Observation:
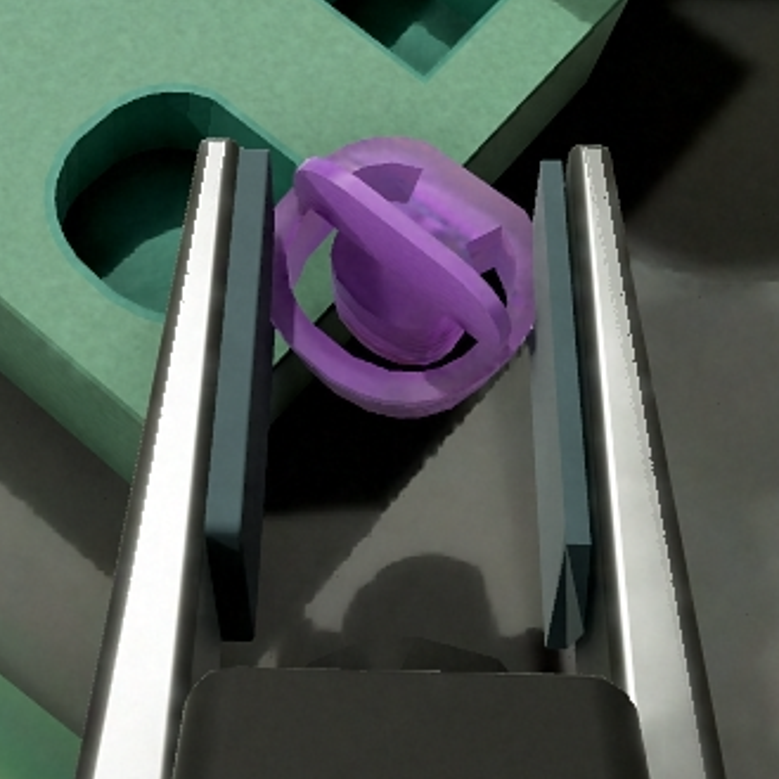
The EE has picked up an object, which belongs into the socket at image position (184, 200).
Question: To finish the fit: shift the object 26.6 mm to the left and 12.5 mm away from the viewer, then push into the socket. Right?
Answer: Not yet. Swing the object's top 8° to the right and 6° away from the viewer, pivoting on its lower end. Then make that move, and push it straight in.
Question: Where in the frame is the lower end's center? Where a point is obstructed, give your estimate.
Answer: (399, 304)
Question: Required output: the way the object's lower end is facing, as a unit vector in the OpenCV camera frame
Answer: [0.02, 0.40, 0.92]
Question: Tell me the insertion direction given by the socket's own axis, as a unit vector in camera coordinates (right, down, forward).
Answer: [-0.13, 0.45, 0.88]
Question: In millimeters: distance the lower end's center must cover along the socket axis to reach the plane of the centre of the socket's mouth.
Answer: 11.8 mm
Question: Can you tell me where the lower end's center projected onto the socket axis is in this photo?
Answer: (189, 151)
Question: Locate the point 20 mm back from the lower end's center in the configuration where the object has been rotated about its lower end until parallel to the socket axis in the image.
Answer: (433, 220)
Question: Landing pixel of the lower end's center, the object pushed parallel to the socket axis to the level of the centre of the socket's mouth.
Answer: (383, 346)
